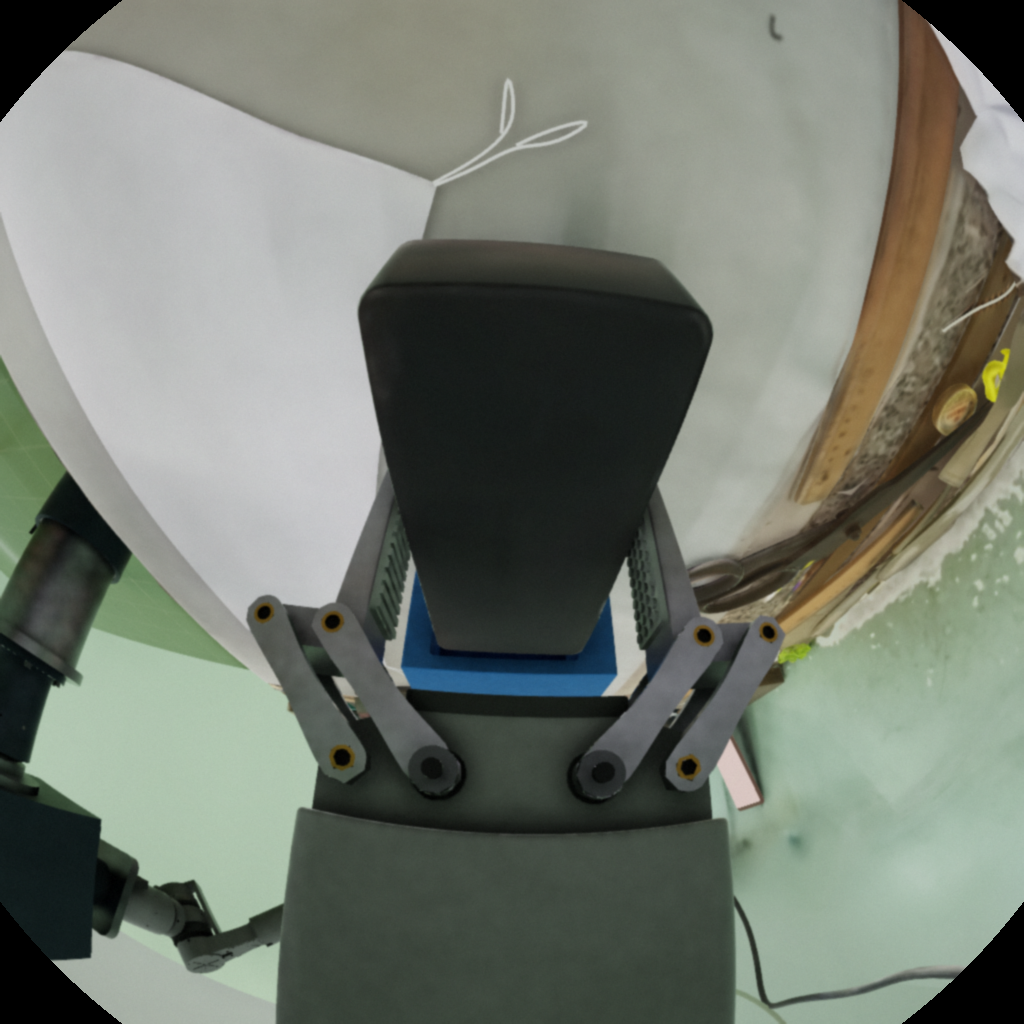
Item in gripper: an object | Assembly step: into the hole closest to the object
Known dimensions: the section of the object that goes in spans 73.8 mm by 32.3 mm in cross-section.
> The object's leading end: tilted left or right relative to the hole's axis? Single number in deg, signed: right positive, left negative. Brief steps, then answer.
Leading end at [510, 626]
50 mm back along its center line: [515, 579]
If it were straight, that would be at [516, 576]
The difference has a component of 0.9 px left
At about 2.33 px/mm, that's 0.9 / 2.33 = 0.4 mm
Its back end leans asin(0.4 / 50) = 0° that way
Final answer: 0
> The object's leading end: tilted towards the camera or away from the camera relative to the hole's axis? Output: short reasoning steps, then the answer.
If it were straight, the object would be seen about 25° from end-on
It's seen about 24° from end-on
Its back end leans 25 - 24 = 1° towards the camera, so its leading end points away from the camera
Final answer: away
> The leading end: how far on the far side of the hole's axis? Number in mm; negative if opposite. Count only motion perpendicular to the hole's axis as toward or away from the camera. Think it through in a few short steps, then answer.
Leading end at [510, 626], hole at [505, 627]
Gap along the axis ≈ 2.6 mm
Pushed straight in, it lands at [510, 628]
Its miss has a component of 0.0 px towards the camera
Scale that way ≈ 1.69 px/mm
Offset = 0.0 / 1.69 = 0.0 mm
Final answer: 0.0
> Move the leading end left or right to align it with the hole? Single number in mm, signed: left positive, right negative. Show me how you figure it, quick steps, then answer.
Leading end at [510, 626], hole at [505, 627]
Gap along the axis ≈ 2.6 mm
Pushed straight in, it lands at [510, 628]
Its miss has a component of 5.5 px right
Scale that way ≈ 1.89 px/mm
Offset = 5.5 / 1.89 = 2.9 mm
Final answer: 2.9
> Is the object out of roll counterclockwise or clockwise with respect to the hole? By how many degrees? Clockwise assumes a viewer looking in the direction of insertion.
clockwise, 1°
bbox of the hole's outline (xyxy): [429, 595, 579, 660]
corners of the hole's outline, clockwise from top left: [436, 595], [575, 600], [579, 660], [429, 654]
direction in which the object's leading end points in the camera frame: [-0.04, 0.62, 0.78]
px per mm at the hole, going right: 1.9
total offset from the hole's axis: 2.9 mm
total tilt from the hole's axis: 2°
